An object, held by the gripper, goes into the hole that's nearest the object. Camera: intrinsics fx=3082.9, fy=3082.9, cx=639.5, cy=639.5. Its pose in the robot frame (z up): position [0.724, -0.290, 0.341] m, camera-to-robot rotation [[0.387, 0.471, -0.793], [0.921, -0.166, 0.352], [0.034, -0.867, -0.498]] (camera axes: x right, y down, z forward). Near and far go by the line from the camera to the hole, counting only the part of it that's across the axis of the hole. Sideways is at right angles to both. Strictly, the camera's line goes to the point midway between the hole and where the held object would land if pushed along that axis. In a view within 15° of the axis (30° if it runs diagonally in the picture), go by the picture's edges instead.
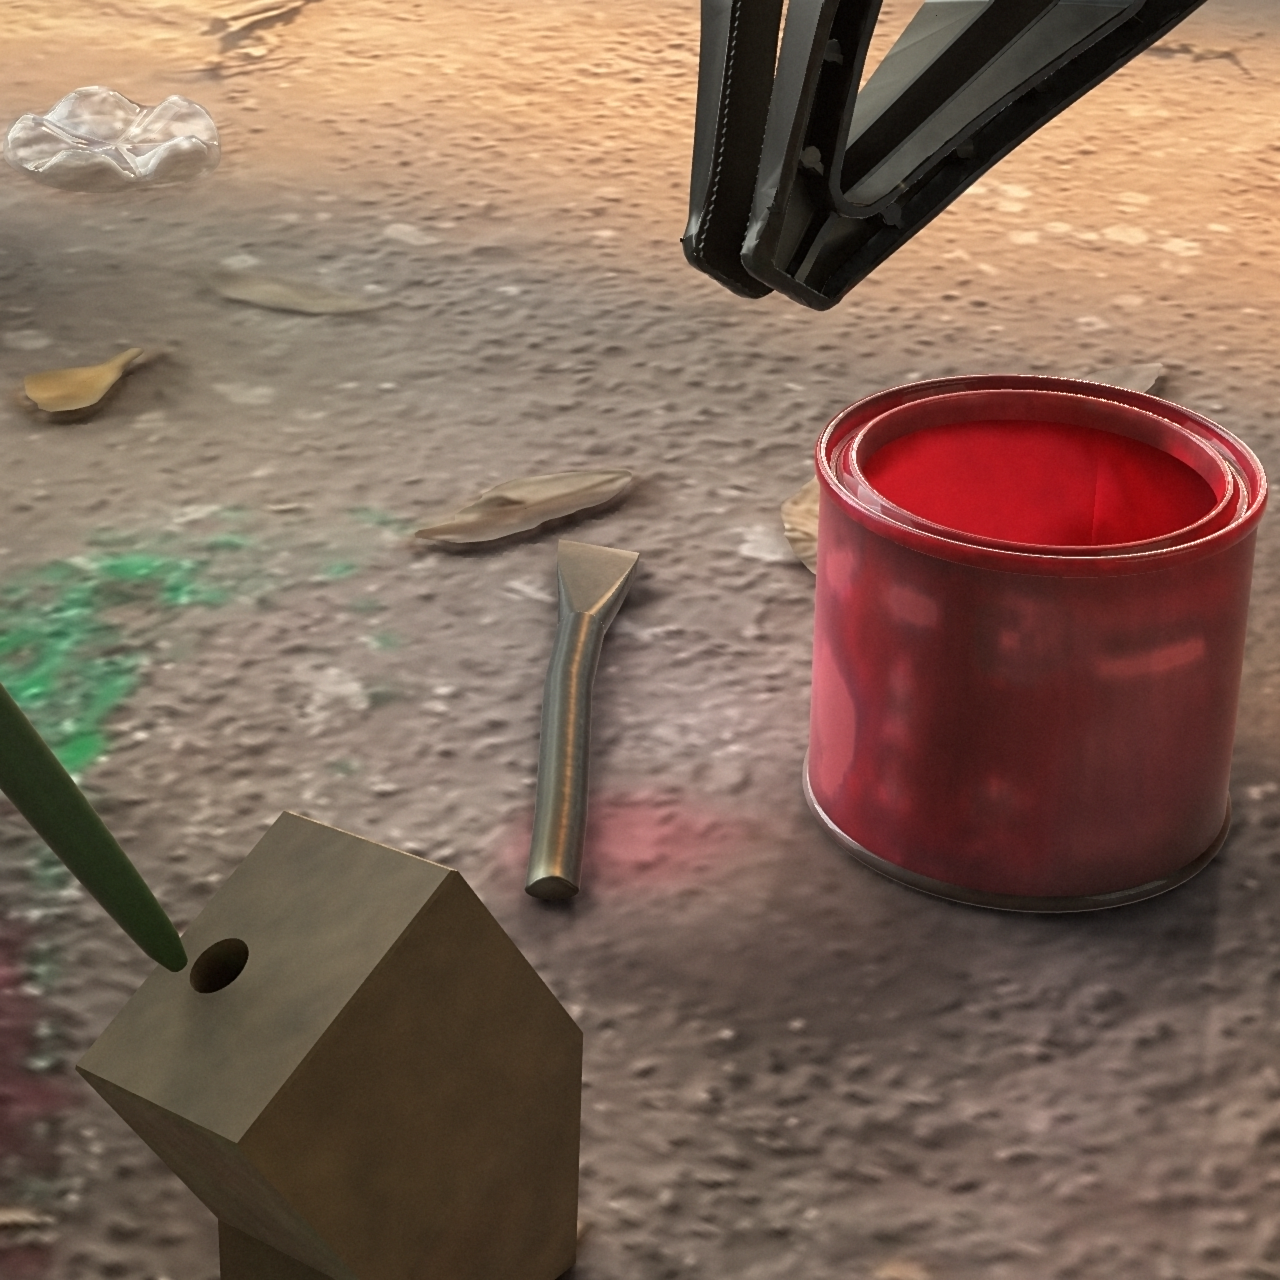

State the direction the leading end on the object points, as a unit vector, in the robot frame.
[-0.09, 0.45, -0.89]
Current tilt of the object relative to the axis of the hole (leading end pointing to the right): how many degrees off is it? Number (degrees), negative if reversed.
-3
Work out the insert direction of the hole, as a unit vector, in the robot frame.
[0.00, 0.51, -0.86]
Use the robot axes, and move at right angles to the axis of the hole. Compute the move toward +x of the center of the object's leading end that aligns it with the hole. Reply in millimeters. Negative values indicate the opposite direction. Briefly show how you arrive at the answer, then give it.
Move to the right ≈ 4.0 mm, along [-0.16, 0.85, 0.50]
Move away from the viewer ≈ -1.7 mm, along [-0.99, -0.14, -0.08]
x: 4.0 × -0.16 + -1.7 × -0.99 = 1.0 mm
So: 1.0
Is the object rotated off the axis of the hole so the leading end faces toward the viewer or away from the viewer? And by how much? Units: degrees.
6° away
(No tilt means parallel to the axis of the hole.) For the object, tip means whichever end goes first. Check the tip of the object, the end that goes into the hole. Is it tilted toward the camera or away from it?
Away from it
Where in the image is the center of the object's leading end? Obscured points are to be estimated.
(178, 963)
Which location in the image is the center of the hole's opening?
(219, 965)
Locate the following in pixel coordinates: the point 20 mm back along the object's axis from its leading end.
(110, 877)
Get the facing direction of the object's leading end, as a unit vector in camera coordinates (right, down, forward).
[0.35, 0.65, 0.67]
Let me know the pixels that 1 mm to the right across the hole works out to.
7.3
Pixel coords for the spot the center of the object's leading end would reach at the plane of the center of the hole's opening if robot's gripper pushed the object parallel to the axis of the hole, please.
(192, 979)
